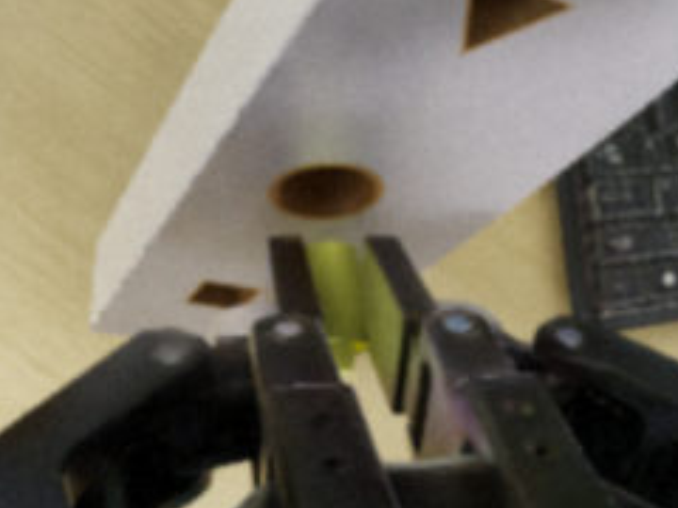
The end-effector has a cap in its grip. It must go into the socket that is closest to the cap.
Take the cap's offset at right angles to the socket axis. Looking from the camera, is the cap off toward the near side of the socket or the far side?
Far side

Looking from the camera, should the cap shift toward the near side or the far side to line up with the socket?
Near side

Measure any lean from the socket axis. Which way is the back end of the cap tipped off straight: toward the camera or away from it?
The back end is tipped away from the camera.

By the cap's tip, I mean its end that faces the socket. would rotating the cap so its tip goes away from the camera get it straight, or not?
yes
